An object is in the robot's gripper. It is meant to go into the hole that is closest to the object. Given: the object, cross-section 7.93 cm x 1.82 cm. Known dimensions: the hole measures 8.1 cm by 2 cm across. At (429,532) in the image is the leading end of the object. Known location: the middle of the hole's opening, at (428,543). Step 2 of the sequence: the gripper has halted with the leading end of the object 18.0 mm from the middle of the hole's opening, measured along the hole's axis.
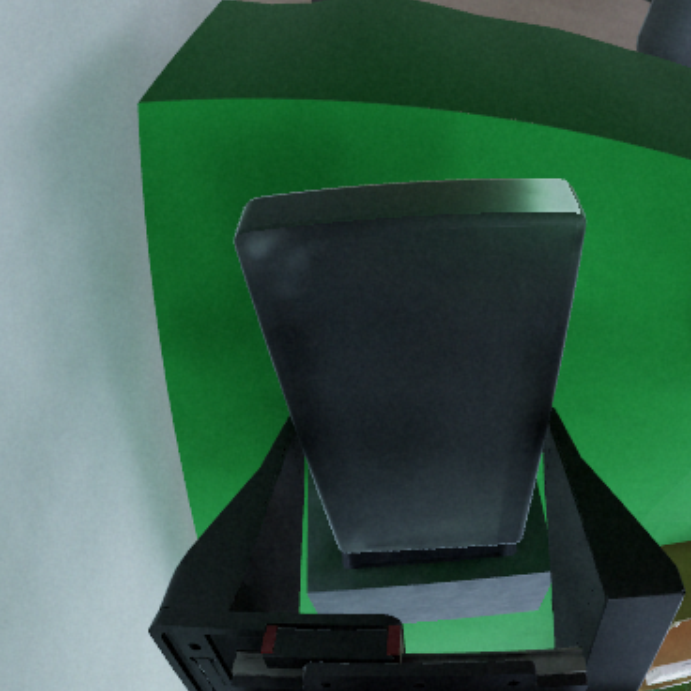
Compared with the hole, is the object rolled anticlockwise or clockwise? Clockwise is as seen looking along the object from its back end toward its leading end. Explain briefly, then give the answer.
Across its leading end, its midline runs from (342,536) to (517,526)
Matched to the hole, that would run from (342,540) to (517,523)
So it's rolled about 2° clockwise
So: clockwise

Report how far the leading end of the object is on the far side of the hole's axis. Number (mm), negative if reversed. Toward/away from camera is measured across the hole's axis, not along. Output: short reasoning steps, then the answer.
Leading end at (429,532), hole at (428,543)
Gap along the axis ≈ 18.0 mm
Pushed straight in, it lands at (430,549)
Its miss has a component of 6.3 px nearer to the camera
Scale that way ≈ 1.94 px/mm
Offset = 6.3 / 1.94 = 3.2 mm
So: -3.2

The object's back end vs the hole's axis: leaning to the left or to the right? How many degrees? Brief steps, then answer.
Leading end at (429,532)
50 mm back along its center line: (426,470)
If it were straight, that would be at (429,470)
The difference has a component of 3.1 px to the left
At about 2.75 px/mm, that's 3.1 / 2.75 = 1.1 mm
Its back end leans asin(1.1 / 50) = 1° that way, so its leading end points to the right
So: 1 deg left

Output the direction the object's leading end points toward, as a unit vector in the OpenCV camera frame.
[0.05, 0.55, 0.84]

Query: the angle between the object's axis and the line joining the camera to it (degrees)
27

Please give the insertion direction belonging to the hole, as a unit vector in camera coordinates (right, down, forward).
[0.03, 0.55, 0.84]
